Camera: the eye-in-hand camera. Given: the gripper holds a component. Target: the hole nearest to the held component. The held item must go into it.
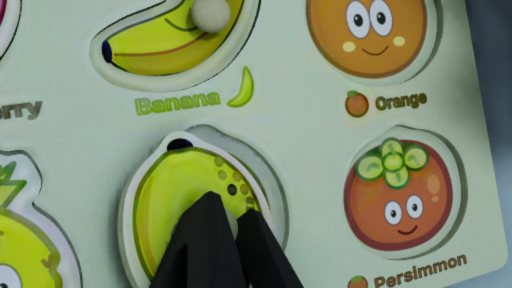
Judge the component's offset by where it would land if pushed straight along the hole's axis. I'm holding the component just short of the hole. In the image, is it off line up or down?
down
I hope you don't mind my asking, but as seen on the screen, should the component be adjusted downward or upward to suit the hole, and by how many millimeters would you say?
Upward, 5 mm
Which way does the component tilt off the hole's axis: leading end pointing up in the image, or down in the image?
Down
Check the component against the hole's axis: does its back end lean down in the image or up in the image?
Up
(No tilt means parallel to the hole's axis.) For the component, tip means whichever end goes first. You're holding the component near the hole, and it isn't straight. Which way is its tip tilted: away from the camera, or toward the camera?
toward
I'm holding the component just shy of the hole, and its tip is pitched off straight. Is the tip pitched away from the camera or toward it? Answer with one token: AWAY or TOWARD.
TOWARD
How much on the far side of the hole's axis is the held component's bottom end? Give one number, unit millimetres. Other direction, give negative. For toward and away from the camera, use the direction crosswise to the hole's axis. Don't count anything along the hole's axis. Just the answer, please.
-7
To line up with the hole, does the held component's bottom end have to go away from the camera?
Yes
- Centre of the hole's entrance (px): [215, 218]
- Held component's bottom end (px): [198, 232]
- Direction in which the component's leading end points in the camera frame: [-0.58, 0.28, 0.77]
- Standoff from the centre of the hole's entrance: 11 mm
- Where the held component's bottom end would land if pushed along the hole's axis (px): [189, 229]
